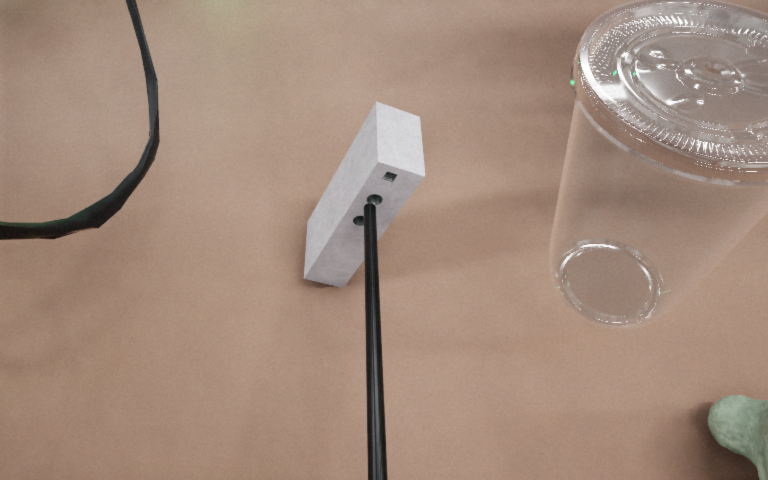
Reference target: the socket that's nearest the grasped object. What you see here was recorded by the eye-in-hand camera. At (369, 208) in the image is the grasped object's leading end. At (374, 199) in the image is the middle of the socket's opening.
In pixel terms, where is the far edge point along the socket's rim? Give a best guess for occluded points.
(374, 204)
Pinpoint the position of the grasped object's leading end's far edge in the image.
(369, 213)
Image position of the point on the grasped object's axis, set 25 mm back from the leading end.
(370, 241)
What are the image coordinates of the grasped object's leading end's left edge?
(363, 208)
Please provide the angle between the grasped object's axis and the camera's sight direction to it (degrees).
35.3
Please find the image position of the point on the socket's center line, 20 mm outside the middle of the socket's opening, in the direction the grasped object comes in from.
(375, 233)
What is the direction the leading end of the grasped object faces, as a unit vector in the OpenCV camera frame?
[-0.04, -0.62, 0.78]
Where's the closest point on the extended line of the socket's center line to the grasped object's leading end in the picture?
(374, 205)
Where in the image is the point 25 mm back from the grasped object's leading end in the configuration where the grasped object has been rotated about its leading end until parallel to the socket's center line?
(370, 251)
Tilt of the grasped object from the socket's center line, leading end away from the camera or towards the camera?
away
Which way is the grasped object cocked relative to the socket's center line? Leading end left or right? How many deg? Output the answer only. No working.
0.5 deg left
